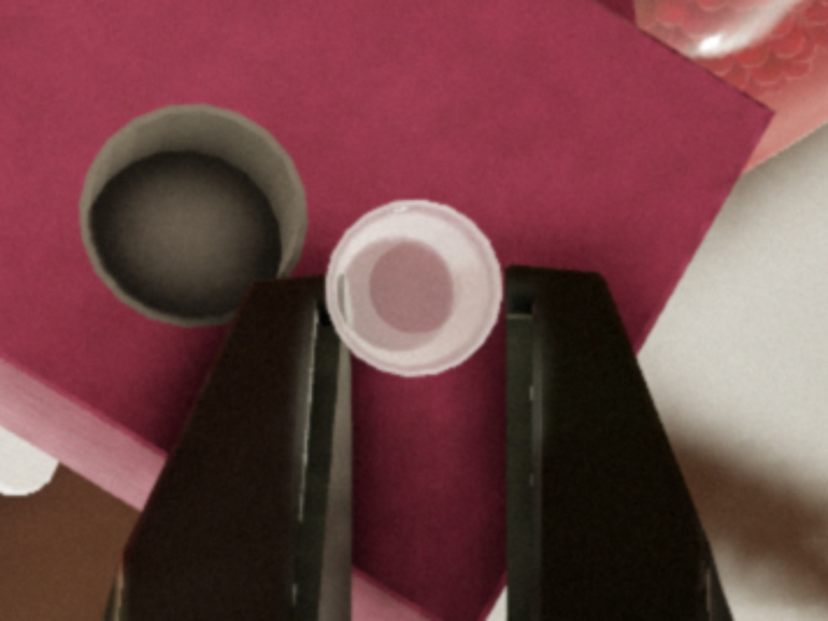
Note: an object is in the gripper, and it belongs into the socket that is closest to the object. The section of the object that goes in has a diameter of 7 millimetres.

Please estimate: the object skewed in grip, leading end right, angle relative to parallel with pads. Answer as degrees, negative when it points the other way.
-5
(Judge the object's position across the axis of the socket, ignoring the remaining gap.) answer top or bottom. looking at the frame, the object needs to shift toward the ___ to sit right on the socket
top
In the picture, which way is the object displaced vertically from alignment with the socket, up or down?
Down
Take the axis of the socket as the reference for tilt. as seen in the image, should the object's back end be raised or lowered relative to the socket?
it should be raised.
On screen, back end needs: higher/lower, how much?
Higher, 9°
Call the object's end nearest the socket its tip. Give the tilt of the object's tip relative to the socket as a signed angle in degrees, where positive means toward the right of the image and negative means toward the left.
+5°
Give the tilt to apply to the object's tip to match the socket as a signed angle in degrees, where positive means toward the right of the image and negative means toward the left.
-5°
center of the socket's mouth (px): [194, 214]
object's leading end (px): [396, 294]
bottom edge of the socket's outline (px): [192, 319]
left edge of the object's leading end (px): [337, 292]
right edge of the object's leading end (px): [456, 295]
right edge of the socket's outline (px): [299, 217]
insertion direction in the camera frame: [-0.15, 0.21, 0.97]
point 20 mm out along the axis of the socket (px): [226, 124]
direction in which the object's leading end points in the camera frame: [-0.07, 0.06, 1.00]
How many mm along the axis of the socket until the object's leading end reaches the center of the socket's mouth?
Hard to tell from nearly end-on: about 0 to 5 mm. A side view would settle it.
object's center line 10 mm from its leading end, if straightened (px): [426, 258]
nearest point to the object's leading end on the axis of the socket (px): [196, 208]
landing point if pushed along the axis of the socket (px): [392, 299]
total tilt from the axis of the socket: 10°
